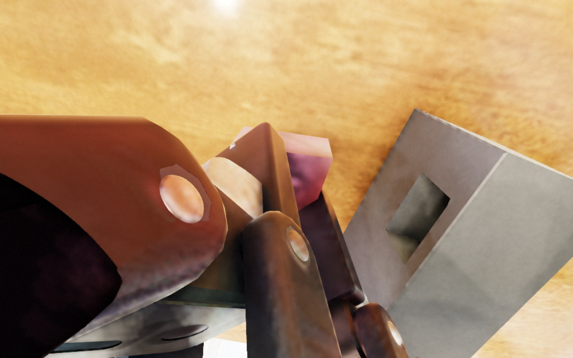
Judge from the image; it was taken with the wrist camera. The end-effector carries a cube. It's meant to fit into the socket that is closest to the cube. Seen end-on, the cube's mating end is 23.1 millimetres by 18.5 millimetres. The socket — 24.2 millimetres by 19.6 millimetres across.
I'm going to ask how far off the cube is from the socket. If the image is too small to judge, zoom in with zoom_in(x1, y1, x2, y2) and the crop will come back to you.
zoom_in(200, 68, 490, 358)
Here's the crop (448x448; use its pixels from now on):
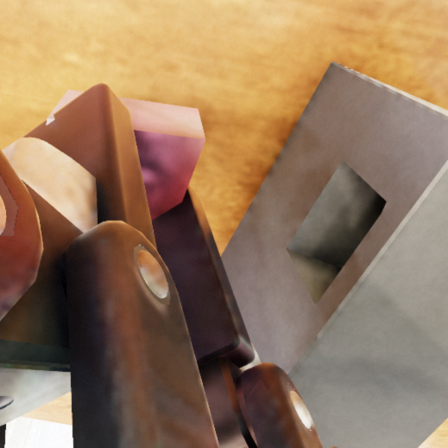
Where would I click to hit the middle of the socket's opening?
[329, 229]
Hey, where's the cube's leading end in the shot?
[181, 175]
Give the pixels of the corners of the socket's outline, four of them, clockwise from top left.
[342, 159], [388, 203], [315, 305], [286, 248]
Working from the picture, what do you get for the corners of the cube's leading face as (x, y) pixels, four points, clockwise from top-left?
[197, 108], [205, 139], [164, 247], [164, 202]
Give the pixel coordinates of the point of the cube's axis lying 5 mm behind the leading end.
[157, 168]
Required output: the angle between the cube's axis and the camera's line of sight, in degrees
80 deg
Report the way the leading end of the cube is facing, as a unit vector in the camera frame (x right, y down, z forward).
[0.96, 0.27, 0.07]
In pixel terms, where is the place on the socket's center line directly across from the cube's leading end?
[185, 175]
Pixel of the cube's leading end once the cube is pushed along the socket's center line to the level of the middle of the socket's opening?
[322, 227]
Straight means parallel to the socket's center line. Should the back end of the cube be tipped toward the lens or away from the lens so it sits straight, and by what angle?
Toward the lens, 4°
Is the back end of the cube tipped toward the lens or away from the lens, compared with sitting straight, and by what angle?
Away from the lens, 4°
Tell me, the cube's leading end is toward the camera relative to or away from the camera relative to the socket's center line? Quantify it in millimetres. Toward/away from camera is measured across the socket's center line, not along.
away, 2 mm
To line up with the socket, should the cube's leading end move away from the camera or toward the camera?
toward
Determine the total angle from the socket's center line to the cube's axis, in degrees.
6 deg
